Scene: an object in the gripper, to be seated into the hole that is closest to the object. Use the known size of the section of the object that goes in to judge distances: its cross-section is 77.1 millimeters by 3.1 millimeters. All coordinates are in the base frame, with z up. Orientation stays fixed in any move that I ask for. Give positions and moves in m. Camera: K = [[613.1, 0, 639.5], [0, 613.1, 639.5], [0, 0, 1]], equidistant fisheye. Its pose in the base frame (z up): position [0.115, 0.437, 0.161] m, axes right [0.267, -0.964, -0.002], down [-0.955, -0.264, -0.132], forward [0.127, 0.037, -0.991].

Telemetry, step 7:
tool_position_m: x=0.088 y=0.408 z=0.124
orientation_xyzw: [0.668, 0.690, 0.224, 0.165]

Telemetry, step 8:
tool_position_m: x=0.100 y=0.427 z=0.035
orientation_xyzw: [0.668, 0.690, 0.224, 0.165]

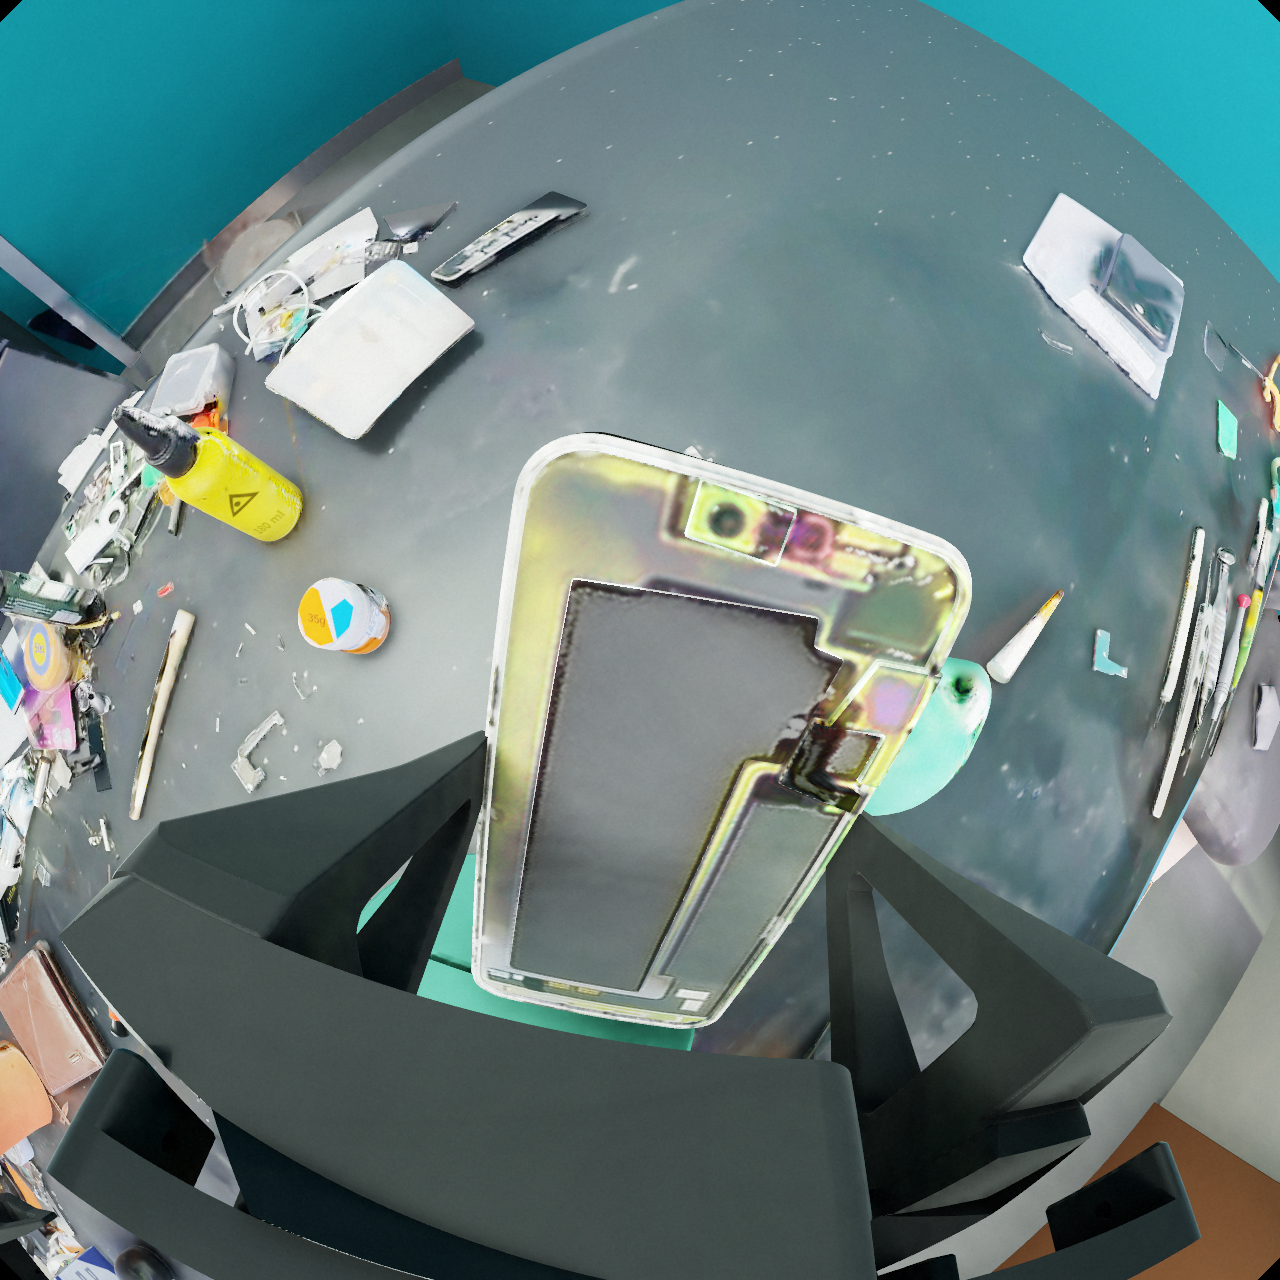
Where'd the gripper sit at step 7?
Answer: x=0.088 y=0.408 z=0.124
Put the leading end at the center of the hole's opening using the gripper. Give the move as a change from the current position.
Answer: x=-0.002 y=0.025 z=-0.011
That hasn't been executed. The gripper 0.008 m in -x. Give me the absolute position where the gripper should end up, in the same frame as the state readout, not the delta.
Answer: x=0.092 y=0.427 z=0.035
